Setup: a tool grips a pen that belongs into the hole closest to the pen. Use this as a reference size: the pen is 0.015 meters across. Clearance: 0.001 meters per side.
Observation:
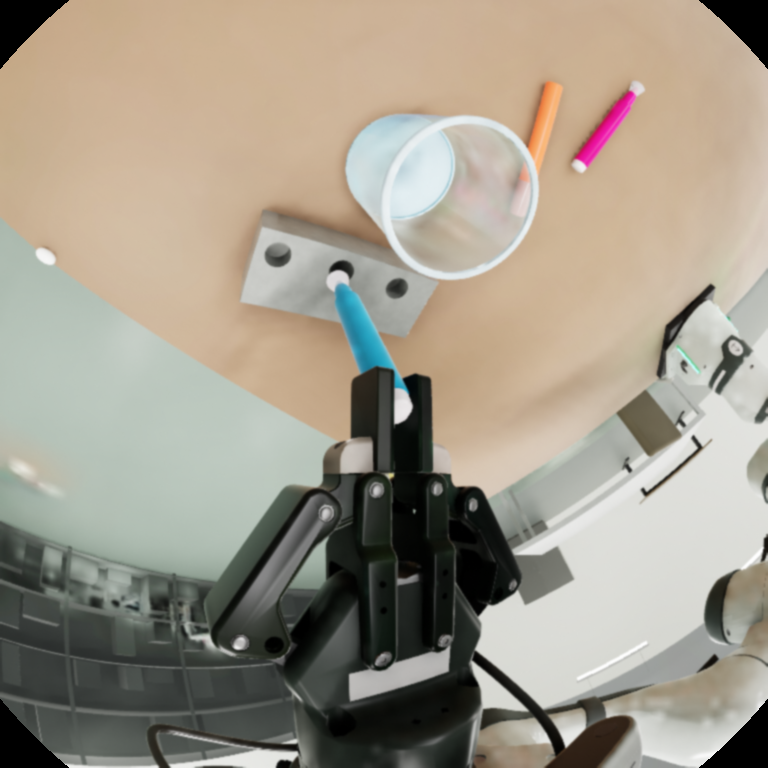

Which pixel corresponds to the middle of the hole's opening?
(341, 271)
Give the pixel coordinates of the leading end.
(337, 279)
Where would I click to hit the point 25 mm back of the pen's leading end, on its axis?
(344, 295)
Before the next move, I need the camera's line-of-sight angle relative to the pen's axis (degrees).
25
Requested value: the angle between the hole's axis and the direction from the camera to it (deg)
29
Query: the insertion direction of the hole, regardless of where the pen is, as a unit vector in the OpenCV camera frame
[-0.29, -0.69, 0.66]
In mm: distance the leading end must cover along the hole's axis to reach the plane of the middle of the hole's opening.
3 mm
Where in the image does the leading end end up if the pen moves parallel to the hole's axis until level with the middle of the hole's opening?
(336, 277)
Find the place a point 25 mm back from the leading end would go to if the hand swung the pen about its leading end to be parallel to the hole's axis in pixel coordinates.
(344, 298)
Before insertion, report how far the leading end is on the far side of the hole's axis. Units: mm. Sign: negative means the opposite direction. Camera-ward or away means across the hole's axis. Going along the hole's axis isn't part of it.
3
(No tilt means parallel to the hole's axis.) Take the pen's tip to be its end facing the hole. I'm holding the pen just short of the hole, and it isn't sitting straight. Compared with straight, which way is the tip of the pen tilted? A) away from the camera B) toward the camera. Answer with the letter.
A
